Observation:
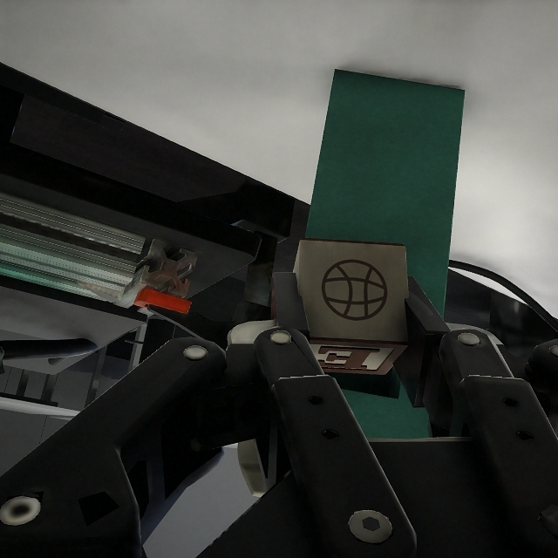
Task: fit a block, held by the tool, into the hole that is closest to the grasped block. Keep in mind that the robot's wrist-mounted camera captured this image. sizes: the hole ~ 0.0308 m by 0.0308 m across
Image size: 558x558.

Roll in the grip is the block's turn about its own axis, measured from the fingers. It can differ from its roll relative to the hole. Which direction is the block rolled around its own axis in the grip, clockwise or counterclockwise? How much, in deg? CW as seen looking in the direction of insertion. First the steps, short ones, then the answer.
Across its leading end, its midline runs from (289, 323) to (383, 328)
Square in the fingers, that would run from (289, 325) to (383, 326)
So it's rolled about 3° clockwise
Answer: Clockwise, 3°
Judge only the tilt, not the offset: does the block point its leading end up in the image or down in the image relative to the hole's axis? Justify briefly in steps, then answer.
Leading end at (336, 326)
20 mm back along its center line: (347, 302)
If it were straight, that would be at (344, 309)
The difference has a component of 7.5 px up in the image
At about 3.46 px/mm, that's 7.5 / 3.46 = 2.2 mm
Its back end leans asin(2.2 / 20) = 6° that way, so its leading end points down in the image
Answer: Down
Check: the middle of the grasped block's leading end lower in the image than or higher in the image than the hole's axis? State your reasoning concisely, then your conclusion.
Leading end at (336, 326), hole at (357, 344)
Gap along the axis ≈ 12.4 mm
Pushed straight in, it lands at (332, 334)
Its miss has a component of 9.2 px up in the image
Scale that way ≈ 2.98 px/mm
Offset = 9.2 / 2.98 = 3.1 mm
Answer: Higher
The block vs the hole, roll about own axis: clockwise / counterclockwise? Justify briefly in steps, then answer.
Across its leading end, its midline runs from (289, 323) to (383, 328)
Matched to the hole, that would run from (289, 317) to (383, 335)
So it's rolled about 8° counterclockwise
Answer: Counterclockwise
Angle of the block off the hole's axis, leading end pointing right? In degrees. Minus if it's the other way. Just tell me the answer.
-3
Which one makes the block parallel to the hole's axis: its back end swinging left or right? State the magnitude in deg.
Left, 3°
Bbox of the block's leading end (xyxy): [288, 280, 385, 375]
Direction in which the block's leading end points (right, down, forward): [-0.07, 0.41, 0.91]
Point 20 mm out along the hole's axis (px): (367, 330)
